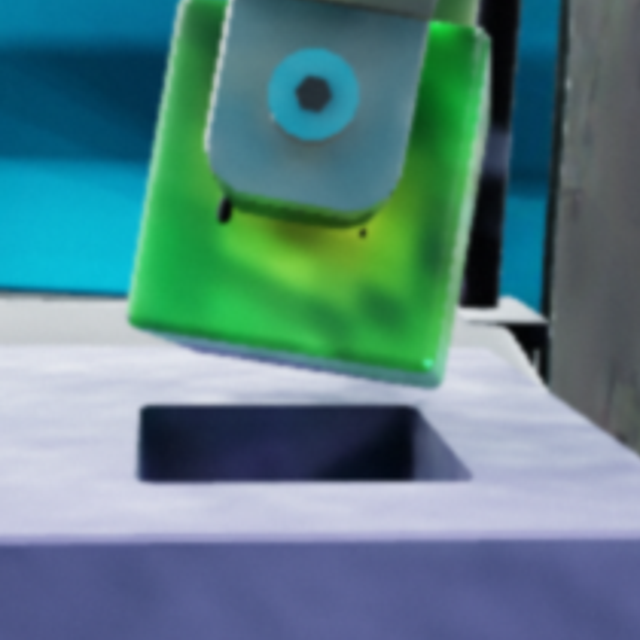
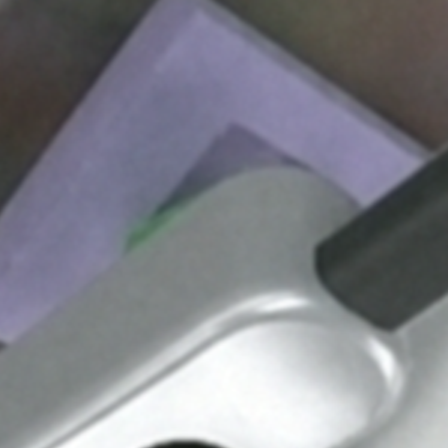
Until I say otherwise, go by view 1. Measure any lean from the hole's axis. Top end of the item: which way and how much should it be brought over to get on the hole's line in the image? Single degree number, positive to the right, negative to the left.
-8.2°
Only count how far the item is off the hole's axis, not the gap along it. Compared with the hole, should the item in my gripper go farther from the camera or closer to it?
It should go closer to the camera.
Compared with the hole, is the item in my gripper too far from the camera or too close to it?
It's too far from the camera.
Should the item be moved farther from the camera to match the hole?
No
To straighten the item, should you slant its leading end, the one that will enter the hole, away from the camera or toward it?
away
